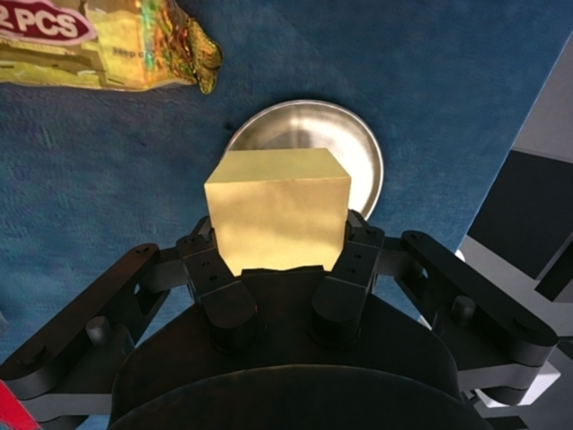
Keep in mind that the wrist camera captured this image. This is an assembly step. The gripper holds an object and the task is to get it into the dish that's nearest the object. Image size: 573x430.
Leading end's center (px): [279, 194]
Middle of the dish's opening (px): [303, 192]
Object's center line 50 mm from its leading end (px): [281, 225]
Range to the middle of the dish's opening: 19.5 cm
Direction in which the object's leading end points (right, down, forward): [-0.05, -0.46, 0.89]
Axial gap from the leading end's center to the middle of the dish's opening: 3 mm
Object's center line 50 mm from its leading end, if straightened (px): [286, 224]
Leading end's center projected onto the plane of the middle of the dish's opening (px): [279, 192]
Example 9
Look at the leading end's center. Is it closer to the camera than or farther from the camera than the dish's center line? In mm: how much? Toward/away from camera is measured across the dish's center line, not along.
Closer, 7 mm
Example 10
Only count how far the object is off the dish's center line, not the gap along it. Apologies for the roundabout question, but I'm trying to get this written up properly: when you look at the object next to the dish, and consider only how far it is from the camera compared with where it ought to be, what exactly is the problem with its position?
It's too close to the camera
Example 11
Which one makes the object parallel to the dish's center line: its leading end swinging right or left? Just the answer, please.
Left
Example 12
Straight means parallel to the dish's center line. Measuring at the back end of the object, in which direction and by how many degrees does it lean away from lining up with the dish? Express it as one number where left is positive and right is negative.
+3.6°
